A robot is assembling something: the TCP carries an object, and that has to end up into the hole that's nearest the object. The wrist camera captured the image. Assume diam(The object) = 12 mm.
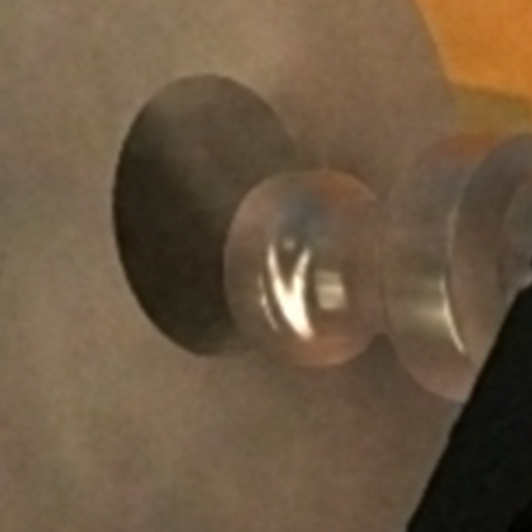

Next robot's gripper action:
Swing the object's rear end 5° up in the image, pivoting on its leading end. Move the object 2.8 mm up in the image and 2.8 mm towards the camera. Then guide it straight in.
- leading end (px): (271, 267)
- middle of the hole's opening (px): (216, 214)
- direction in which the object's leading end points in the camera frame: [-0.78, 0.13, 0.61]

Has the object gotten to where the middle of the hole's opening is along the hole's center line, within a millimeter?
yes
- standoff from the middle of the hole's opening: 0.6 mm
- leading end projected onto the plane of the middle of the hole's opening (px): (262, 268)
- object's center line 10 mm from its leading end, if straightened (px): (429, 247)
